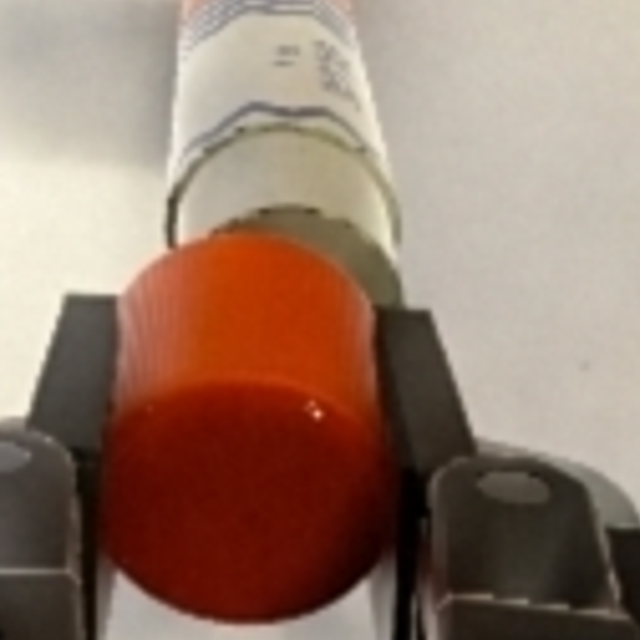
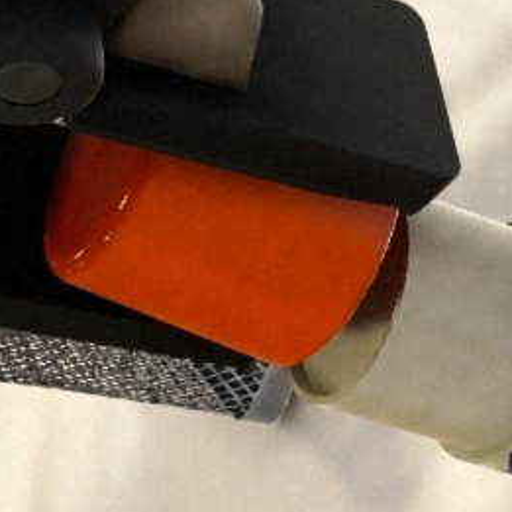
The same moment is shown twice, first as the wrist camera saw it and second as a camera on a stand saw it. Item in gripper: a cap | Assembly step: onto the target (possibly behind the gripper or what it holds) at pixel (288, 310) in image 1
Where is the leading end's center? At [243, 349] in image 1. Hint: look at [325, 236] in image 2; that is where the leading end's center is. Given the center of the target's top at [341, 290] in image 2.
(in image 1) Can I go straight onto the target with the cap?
No. Tilt the cap's tail end 5° toward the camera, pivoting on its leading end. Shift the cap 5 mm right and 2 mm toward the camera. Then slide it straight on.
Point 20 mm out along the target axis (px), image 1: [296, 416]
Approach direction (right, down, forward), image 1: [0.08, -0.31, 0.95]
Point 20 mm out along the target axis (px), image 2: [166, 234]
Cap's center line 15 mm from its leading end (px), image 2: [193, 179]
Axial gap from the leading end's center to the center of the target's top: 5 mm
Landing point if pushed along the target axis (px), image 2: [365, 250]
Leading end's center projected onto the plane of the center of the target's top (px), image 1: [242, 326]

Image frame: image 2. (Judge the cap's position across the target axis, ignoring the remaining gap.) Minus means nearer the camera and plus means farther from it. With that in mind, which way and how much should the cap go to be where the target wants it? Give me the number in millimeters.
+2 mm

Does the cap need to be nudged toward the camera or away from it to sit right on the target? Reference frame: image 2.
Away from it

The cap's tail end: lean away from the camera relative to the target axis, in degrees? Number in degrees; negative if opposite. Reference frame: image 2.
3

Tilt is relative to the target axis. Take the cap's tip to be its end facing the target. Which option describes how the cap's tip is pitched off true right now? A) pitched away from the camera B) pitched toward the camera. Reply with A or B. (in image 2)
B
